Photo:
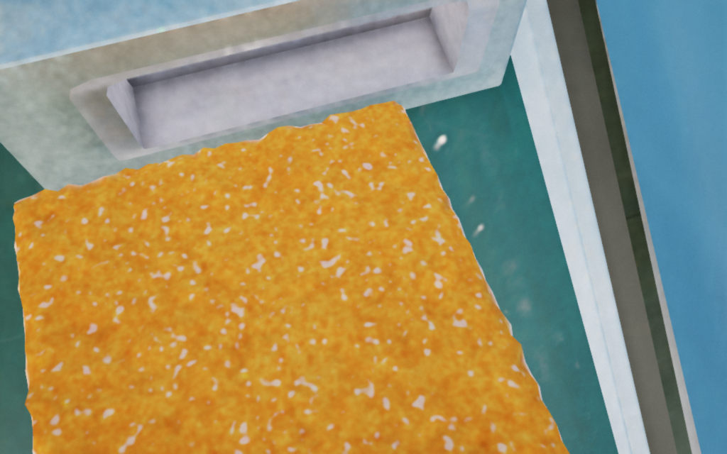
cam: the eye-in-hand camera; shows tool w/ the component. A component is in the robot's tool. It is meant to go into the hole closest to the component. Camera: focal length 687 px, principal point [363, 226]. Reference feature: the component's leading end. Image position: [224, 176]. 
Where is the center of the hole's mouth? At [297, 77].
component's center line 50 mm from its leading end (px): [297, 437]
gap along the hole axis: 19.2 mm
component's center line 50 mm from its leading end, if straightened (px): [290, 447]
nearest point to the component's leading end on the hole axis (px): [322, 157]
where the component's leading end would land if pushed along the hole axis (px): [204, 92]
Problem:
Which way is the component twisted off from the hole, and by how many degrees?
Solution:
Clockwise, 2.2°
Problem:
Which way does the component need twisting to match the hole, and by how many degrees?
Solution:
Counterclockwise, 2.2°
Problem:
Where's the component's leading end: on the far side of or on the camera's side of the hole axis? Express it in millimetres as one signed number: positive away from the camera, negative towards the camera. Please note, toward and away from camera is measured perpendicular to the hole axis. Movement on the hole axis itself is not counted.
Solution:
-2.8
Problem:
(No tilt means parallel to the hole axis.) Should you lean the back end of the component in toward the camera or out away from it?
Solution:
away
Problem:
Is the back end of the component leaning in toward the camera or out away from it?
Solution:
toward
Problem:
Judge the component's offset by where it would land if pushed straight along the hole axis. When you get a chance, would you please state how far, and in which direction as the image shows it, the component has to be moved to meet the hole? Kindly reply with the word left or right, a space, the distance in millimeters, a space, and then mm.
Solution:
right 18.6 mm
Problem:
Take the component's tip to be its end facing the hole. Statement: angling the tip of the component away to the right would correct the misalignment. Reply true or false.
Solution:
true
